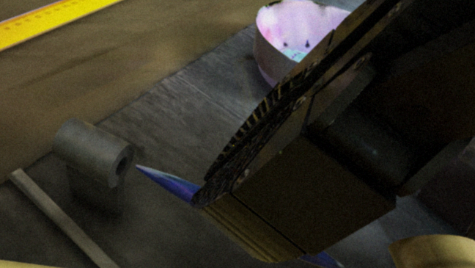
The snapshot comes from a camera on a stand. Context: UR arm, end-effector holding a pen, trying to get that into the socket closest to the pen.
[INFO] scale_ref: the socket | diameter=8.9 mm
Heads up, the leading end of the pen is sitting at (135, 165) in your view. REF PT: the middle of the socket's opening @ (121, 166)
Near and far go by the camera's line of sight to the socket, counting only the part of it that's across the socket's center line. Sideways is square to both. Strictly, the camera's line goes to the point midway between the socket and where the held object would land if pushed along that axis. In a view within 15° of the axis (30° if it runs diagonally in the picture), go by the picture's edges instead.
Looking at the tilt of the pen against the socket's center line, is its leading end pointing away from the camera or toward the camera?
Toward
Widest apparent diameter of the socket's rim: 21 px
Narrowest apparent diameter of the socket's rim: 7 px
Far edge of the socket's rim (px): (124, 167)
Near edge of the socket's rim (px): (118, 164)
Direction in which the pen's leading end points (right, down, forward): [-0.88, -0.37, 0.31]
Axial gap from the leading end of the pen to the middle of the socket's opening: 6.3 mm
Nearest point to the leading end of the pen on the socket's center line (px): (134, 172)
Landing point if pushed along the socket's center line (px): (123, 159)
